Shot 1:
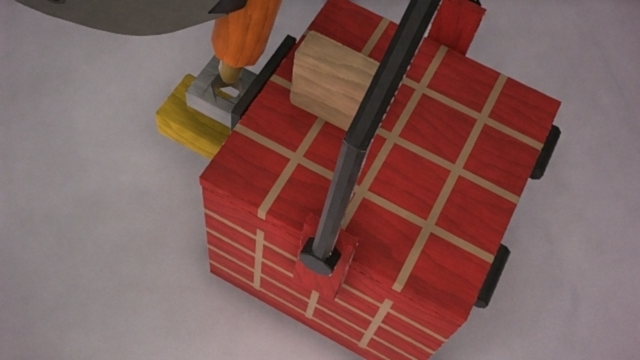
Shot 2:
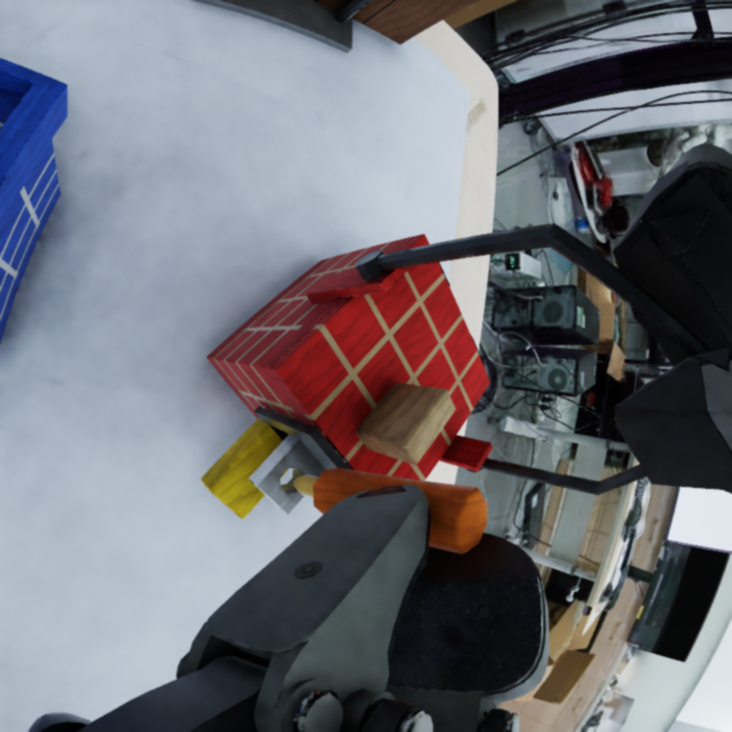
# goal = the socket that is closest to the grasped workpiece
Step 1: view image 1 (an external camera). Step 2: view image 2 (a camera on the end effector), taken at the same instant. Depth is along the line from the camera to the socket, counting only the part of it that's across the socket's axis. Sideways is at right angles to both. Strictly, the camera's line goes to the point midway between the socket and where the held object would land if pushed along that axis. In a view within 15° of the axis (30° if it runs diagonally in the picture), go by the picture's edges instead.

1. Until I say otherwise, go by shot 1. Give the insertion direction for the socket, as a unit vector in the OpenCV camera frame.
[-0.10, 0.47, 0.88]

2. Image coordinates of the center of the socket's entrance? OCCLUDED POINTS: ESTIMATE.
(227, 85)

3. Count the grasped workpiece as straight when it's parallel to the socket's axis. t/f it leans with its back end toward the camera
true

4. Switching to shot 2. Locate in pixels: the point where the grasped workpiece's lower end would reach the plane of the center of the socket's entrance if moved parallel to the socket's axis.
(292, 479)

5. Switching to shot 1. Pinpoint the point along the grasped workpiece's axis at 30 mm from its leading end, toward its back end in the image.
(247, 11)

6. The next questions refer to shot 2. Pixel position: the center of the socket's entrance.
(292, 480)

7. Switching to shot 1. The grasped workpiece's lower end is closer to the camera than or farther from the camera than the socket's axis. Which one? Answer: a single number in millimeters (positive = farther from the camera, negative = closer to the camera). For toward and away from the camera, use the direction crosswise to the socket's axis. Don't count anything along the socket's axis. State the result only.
-0.1

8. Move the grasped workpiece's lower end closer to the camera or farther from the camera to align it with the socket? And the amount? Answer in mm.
Farther, 0.1 mm

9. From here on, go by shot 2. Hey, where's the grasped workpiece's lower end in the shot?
(297, 482)

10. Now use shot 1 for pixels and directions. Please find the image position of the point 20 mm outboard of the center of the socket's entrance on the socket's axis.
(226, 39)

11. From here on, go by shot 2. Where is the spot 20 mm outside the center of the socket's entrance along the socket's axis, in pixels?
(328, 502)

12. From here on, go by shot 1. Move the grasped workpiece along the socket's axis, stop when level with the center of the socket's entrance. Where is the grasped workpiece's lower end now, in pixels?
(228, 85)

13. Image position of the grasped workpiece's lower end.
(228, 78)

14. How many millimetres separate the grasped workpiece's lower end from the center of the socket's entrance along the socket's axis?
3.2 mm

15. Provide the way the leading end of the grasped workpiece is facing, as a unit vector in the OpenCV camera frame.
[-0.27, 0.41, 0.87]

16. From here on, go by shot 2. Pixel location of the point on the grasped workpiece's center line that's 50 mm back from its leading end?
(437, 515)

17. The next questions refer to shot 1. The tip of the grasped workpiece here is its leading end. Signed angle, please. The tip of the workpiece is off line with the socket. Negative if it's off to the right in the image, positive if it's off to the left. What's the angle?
10°

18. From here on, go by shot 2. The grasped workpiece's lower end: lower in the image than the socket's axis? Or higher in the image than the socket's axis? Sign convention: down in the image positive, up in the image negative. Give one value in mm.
-0.2
